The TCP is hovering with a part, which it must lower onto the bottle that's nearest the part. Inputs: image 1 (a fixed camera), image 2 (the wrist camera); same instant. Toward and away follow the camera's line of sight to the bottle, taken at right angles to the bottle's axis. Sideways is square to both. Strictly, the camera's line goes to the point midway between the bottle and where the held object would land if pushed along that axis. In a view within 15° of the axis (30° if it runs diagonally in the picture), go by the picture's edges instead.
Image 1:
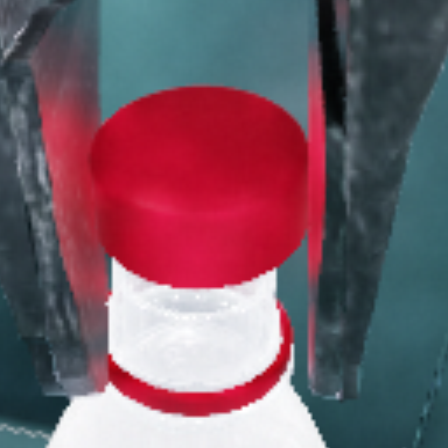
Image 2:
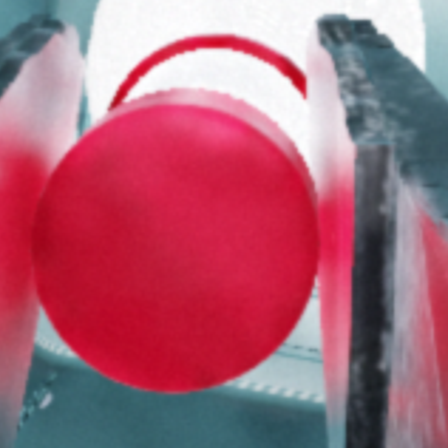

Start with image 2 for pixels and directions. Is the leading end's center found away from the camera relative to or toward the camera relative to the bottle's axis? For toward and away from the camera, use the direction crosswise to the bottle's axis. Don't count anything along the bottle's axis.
Away

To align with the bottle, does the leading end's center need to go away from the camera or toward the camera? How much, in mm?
Toward, 2.7 mm

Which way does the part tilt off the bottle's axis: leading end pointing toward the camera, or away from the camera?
Away

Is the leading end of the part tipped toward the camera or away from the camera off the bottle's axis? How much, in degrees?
Away, 7°
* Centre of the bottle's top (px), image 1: (193, 263)
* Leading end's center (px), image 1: (201, 213)
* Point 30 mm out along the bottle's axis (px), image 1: (197, 90)
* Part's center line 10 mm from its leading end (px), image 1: (198, 161)
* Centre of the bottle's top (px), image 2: (202, 179)
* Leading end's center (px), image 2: (185, 220)
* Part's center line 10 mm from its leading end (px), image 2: (177, 243)
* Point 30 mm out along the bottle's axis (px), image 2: (159, 274)
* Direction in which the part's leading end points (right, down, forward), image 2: [-0.02, 0.00, 1.00]
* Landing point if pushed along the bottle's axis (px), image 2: (195, 199)
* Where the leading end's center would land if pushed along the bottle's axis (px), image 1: (199, 253)

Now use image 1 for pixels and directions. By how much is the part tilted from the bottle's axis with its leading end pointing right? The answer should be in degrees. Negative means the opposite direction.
4

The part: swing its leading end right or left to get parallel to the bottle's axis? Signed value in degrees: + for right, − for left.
-4
